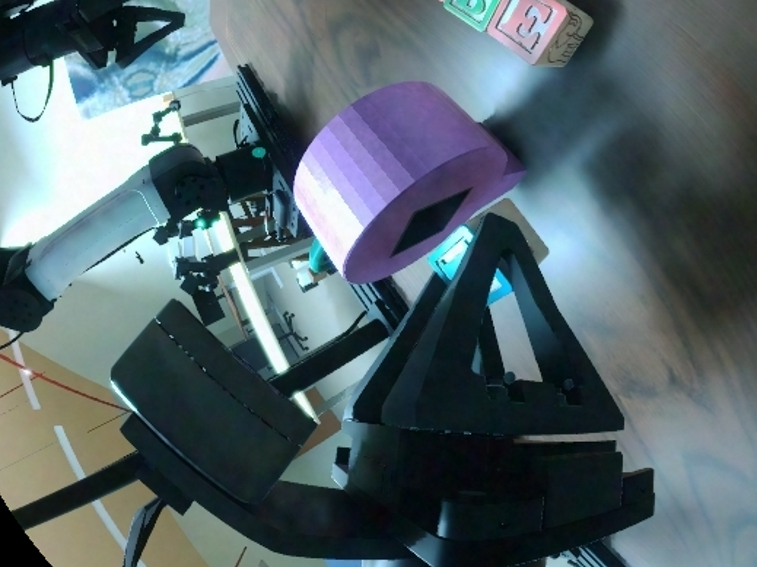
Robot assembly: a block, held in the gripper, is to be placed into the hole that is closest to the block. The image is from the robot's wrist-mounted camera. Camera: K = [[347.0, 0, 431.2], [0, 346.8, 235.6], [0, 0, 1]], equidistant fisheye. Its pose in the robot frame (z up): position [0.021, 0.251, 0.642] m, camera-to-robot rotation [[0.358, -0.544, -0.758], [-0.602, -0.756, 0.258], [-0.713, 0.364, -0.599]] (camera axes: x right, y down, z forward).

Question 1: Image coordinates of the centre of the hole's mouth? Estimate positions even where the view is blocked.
(430, 222)

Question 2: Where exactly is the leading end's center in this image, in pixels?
(466, 226)

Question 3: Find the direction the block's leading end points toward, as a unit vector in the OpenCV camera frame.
[-0.60, -0.79, 0.13]

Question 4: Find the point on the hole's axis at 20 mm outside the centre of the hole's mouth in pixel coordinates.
(459, 258)

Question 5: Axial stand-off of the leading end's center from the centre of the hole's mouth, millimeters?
12.5 mm

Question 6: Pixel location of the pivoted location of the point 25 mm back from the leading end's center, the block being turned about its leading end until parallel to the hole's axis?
(505, 274)

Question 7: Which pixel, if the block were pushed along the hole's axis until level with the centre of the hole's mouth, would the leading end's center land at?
(447, 204)

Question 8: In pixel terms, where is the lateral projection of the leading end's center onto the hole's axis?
(448, 245)

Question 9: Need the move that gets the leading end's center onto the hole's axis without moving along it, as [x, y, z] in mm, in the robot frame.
[-11.0, 0.0, 4.3]

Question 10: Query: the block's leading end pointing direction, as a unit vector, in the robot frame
[0.12, 0.99, 0.06]

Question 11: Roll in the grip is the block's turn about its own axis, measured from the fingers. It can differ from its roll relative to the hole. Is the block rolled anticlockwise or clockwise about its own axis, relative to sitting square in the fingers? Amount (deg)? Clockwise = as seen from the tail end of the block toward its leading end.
Clockwise, 1°

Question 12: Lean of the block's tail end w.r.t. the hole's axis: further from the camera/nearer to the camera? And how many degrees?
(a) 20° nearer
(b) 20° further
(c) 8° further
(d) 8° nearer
c

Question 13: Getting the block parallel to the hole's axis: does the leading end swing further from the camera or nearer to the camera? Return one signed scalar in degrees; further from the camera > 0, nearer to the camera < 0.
8

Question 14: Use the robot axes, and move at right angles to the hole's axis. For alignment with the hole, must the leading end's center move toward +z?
Yes

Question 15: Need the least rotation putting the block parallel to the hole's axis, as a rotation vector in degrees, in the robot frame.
[-4, 0, 7]

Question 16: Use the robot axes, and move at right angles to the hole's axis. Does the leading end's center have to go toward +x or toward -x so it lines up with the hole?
-x

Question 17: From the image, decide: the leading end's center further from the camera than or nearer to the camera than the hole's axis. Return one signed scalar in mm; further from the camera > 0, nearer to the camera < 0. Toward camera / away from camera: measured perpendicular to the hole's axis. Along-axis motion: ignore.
-5.3

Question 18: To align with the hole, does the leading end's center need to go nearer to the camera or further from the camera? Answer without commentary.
Further
